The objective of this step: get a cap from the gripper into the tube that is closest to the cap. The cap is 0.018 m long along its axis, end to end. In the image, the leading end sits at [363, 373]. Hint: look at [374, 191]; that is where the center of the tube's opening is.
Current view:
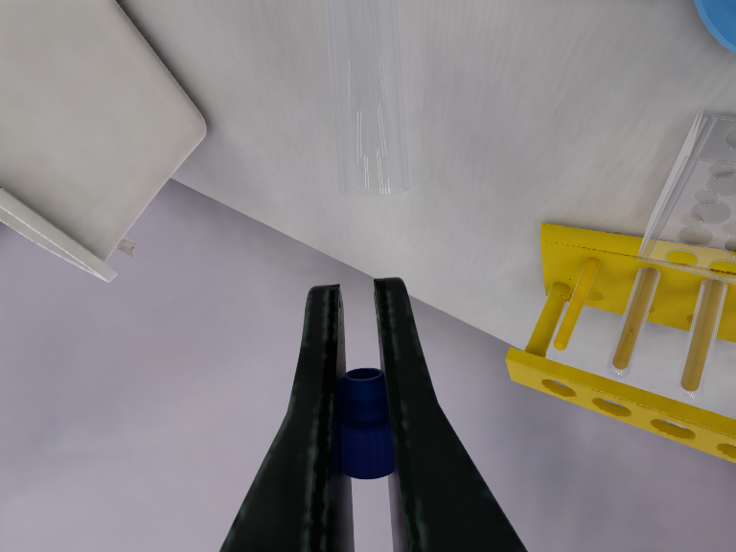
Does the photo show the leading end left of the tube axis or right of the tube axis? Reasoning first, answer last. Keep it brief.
Leading end at [363, 373], tube at [374, 191]
Gap along the axis ≈ 33.5 mm
Pushed straight in, it lands at [351, 198]
Its miss has a component of 23.5 px left
Scale that way ≈ 5.65 px/mm
Offset = 23.5 / 5.65 = 4.2 mm
Answer: left

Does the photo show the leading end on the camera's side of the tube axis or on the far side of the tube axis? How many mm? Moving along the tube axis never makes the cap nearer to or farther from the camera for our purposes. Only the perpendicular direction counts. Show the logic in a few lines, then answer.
Leading end at [363, 373], tube at [374, 191]
Gap along the axis ≈ 33.5 mm
Pushed straight in, it lands at [351, 198]
Its miss has a component of 5.2 px away from the camera
Scale that way ≈ 0.65 px/mm
Offset = 5.2 / 0.65 = 8.0 mm
Answer: 8.0 mm to the far side
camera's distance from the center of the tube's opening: 7.2 cm
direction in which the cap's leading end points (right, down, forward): [-0.07, -0.99, -0.09]
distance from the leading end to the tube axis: 9.0 mm
